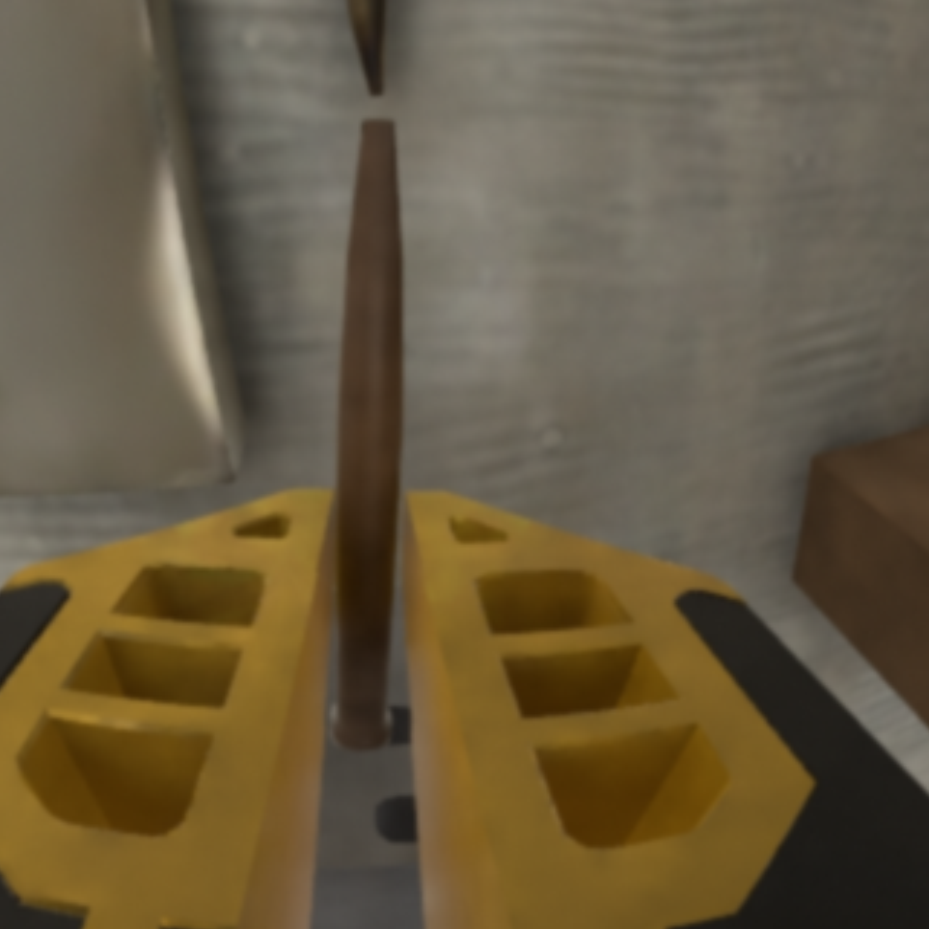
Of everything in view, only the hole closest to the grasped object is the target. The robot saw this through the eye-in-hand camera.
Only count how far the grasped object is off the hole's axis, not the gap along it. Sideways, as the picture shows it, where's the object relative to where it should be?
Too far left

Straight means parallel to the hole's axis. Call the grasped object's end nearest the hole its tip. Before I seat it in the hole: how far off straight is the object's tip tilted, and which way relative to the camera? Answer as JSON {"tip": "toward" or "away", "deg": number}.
{"tip": "away", "deg": 10.2}

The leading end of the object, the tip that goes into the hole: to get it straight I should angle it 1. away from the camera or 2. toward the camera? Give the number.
2

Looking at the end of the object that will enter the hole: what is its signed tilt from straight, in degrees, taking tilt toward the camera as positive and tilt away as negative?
-10.2°
